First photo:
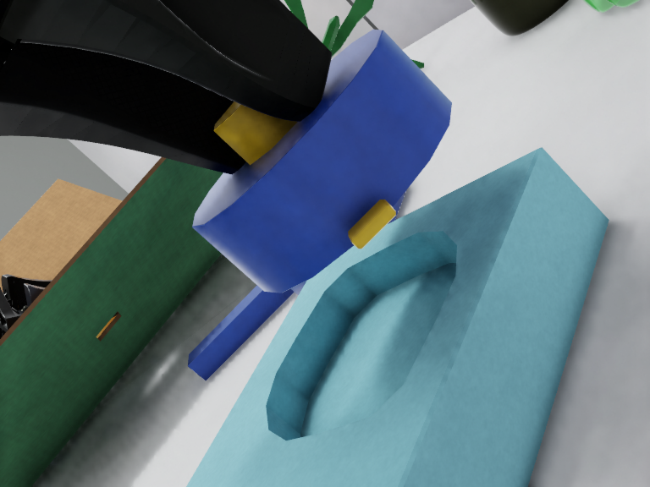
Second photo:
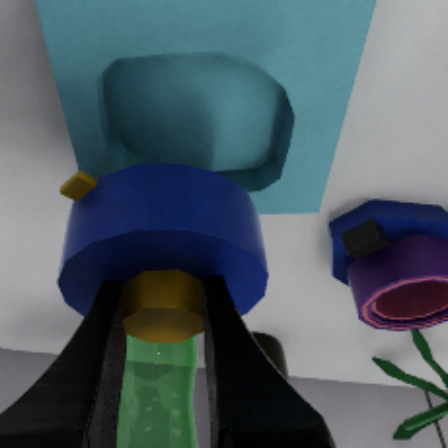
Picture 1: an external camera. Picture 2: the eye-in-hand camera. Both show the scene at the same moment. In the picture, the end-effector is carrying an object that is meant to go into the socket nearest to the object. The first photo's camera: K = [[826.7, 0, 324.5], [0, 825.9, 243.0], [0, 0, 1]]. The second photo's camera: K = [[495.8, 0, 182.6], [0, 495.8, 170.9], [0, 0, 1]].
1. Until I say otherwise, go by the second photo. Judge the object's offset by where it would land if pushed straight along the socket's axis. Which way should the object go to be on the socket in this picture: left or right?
right

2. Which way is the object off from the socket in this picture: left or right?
left

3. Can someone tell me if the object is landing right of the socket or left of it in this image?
It's landing left of it.

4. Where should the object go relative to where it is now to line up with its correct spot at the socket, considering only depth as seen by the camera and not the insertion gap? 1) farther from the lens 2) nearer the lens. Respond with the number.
2

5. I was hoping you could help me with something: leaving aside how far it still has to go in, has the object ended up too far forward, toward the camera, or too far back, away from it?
back

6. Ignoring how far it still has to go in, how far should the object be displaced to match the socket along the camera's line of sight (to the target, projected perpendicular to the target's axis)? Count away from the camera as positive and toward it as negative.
-24 mm
